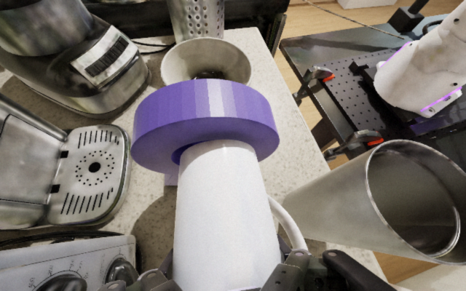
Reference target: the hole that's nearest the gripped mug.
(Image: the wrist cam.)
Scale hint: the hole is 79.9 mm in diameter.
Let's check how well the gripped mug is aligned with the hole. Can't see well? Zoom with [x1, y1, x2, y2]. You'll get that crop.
[110, 41, 360, 291]
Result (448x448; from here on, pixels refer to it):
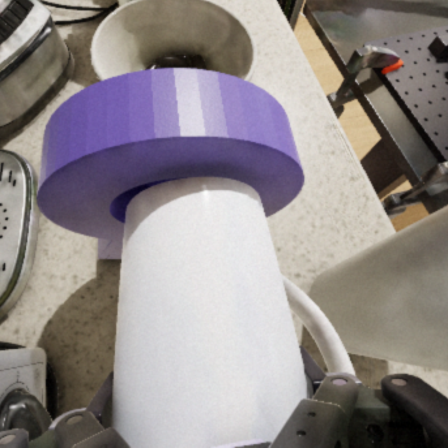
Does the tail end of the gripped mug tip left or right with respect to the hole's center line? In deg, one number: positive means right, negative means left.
-1
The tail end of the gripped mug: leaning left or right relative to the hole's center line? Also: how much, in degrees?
left, 1 deg
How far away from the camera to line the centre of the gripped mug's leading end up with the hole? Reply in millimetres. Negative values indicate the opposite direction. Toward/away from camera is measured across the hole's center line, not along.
16.1
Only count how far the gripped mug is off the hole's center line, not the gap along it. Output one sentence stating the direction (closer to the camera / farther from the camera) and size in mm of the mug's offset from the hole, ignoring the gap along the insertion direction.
The mug is 16.1 mm closer to the camera.
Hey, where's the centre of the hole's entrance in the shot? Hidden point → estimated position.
(180, 207)
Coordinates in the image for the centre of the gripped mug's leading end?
(194, 203)
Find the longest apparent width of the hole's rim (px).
136 px
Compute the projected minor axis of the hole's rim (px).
50 px
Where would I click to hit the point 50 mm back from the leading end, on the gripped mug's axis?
(203, 298)
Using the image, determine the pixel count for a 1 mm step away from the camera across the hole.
0.6
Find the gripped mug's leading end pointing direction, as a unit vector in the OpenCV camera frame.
[-0.12, -0.91, 0.41]
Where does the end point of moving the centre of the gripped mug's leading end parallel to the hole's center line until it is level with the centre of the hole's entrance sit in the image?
(193, 195)
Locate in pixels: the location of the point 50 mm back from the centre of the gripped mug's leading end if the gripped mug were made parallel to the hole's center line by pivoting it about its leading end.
(204, 297)
